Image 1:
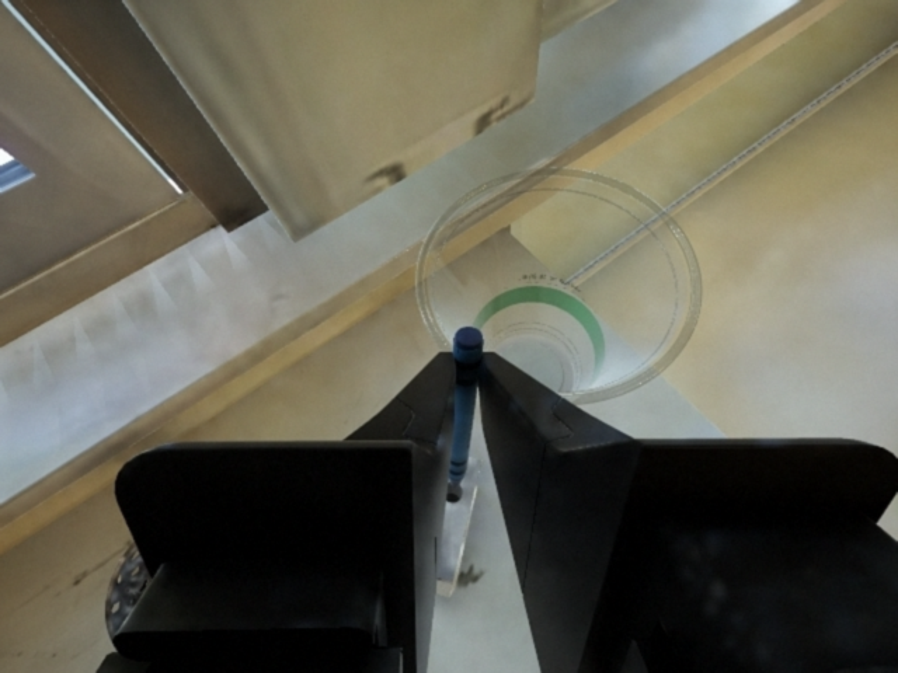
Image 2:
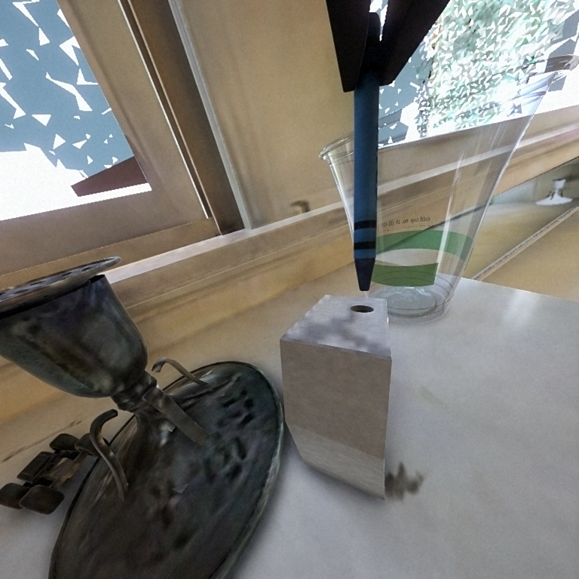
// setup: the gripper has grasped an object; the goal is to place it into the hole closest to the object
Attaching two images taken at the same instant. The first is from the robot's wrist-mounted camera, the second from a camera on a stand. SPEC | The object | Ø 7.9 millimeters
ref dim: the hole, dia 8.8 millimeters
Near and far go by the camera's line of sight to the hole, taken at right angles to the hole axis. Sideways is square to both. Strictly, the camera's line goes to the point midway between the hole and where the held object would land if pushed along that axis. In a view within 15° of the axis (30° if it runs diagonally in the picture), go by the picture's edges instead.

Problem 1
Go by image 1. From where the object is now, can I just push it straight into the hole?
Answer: Not yet. Swing the object's rear end 4° closer to the camera, pivoting on its leading end. Shift the object 0.0007 m left and 0.0007 m closer to the camera. Then slide it straight in.
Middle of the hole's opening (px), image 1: (452, 492)
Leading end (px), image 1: (455, 484)
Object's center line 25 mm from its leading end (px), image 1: (458, 453)
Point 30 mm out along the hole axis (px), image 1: (456, 462)
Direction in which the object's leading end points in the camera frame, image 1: [-0.03, 0.71, 0.70]
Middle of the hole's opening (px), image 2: (361, 308)
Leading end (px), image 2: (364, 290)
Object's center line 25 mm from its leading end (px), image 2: (365, 223)
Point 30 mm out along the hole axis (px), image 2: (364, 229)
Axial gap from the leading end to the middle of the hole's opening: 0.0072 m
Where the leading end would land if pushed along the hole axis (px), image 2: (363, 308)
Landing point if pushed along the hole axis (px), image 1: (454, 490)
